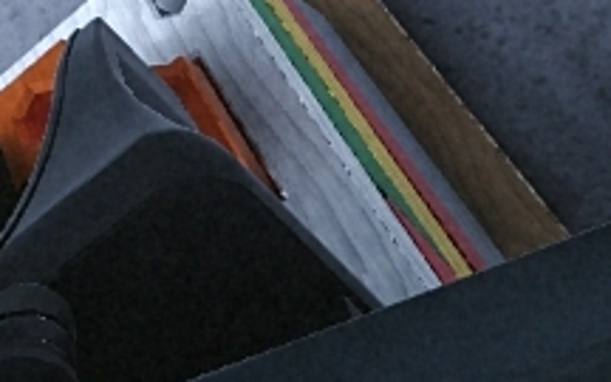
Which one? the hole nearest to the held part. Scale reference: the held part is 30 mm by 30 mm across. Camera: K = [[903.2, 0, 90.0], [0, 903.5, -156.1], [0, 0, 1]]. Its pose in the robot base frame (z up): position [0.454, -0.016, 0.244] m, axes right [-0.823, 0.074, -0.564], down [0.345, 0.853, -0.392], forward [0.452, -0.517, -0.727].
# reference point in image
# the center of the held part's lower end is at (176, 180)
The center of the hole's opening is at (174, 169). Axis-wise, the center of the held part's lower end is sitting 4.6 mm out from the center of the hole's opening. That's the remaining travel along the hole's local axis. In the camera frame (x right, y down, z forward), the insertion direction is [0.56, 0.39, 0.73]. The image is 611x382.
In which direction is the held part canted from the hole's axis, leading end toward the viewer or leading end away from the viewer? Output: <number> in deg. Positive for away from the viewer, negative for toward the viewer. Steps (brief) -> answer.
If it were straight, the held part would be seen about 30° from end-on
It's seen about 34° from end-on
Its back end leans 34 - 30 = 4° away from the viewer, so its leading end points toward the viewer
So: -4

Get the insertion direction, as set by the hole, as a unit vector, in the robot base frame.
[0.00, 0.00, -1.00]

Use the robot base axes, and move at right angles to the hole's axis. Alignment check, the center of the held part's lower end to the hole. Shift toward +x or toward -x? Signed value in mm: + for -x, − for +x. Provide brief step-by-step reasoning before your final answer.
Move toward the bottom of the picture ≈ -1.7 mm, along [0.37, 0.93, 0.00]
Move away from the viewer ≈ 3.6 mm, along [0.93, -0.37, 0.00]
x: -1.7 × 0.37 + 3.6 × 0.93 = 2.7 mm
So: -2.7

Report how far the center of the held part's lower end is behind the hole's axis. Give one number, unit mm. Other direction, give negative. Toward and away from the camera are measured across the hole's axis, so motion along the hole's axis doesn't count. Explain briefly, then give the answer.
Leading end at (176, 180), hole at (174, 169)
Gap along the axis ≈ 4.6 mm
Pushed straight in, it lands at (188, 183)
Its miss has a component of 16.8 px toward the viewer
Scale that way ≈ 4.7 px/mm
Offset = 16.8 / 4.7 = 3.6 mm
So: -3.6

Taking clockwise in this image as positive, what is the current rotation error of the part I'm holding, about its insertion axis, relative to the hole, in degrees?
-2°

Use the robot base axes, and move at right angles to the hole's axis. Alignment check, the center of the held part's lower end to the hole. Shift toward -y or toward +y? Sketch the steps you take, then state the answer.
Move toward the bottom of the picture ≈ -1.7 mm, along [0.37, 0.93, 0.00]
Move away from the viewer ≈ 3.6 mm, along [0.93, -0.37, 0.00]
y: -1.7 × 0.93 + 3.6 × -0.37 = -2.9 mm
So: -y

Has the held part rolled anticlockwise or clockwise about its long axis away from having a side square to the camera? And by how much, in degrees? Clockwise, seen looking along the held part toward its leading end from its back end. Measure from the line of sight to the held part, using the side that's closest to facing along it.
32° clockwise

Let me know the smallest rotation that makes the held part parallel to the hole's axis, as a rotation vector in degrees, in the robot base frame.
[-7, 0, 0]

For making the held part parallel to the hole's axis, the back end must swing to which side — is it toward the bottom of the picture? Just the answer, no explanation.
yes

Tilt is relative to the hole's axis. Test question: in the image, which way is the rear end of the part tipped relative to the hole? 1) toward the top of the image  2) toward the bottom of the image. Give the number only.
1
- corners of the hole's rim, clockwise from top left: (79, 146), (197, 50), (284, 196), (148, 298)
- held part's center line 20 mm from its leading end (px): (115, 149)
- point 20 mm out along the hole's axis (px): (116, 154)
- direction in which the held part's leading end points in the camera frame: [0.57, 0.50, 0.65]
